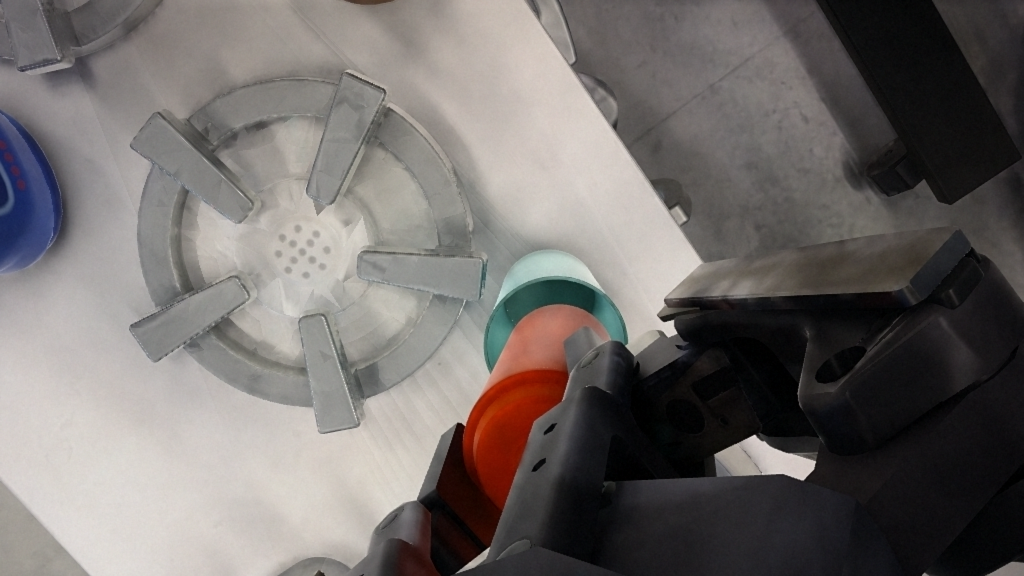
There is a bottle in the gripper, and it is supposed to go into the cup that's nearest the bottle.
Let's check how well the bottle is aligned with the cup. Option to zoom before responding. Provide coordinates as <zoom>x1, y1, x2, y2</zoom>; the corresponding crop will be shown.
<zoom>380, 170, 660, 450</zoom>
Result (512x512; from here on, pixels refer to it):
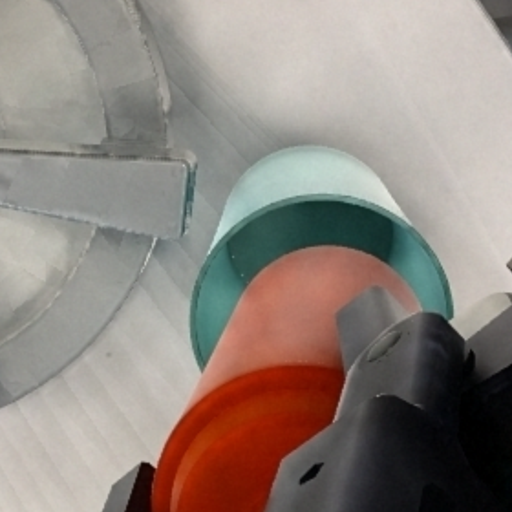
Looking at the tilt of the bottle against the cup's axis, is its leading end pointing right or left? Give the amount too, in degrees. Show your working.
Leading end at (329, 341)
50 mm back along its center line: (315, 426)
If it were straight, that would be at (346, 457)
The difference has a component of 26.1 px left
At about 7.3 px/mm, that's 26.1 / 7.3 = 3.6 mm
Its rear end leans asin(3.6 / 50) = 4° that way, so its leading end points right
=> Right, 4 degrees
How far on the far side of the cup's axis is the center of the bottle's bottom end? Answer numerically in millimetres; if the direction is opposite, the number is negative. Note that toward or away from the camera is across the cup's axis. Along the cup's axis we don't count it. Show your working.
Leading end at (329, 341), cup at (321, 323)
Gap along the axis ≈ 11.0 mm
Pushed straight in, it lands at (326, 321)
Its miss has a component of 0.6 px to the near side
Scale that way ≈ 5.36 px/mm
Offset = 0.6 / 5.36 = 0.1 mm
=> -0.1
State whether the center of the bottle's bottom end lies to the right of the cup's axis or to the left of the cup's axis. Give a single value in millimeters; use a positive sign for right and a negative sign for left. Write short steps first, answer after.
Leading end at (329, 341), cup at (321, 323)
Gap along the axis ≈ 11.0 mm
Pushed straight in, it lands at (326, 321)
Its miss has a component of 4.7 px right
Scale that way ≈ 5.62 px/mm
Offset = 4.7 / 5.62 = 0.8 mm
=> 0.8
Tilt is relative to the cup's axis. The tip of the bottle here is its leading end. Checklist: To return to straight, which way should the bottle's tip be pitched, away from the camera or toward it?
The tip should be pitched 6° toward the camera.
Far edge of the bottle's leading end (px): (341, 436)
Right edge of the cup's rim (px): (447, 305)
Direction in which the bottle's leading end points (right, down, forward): [0.10, -0.15, 0.98]
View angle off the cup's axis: 18 degrees
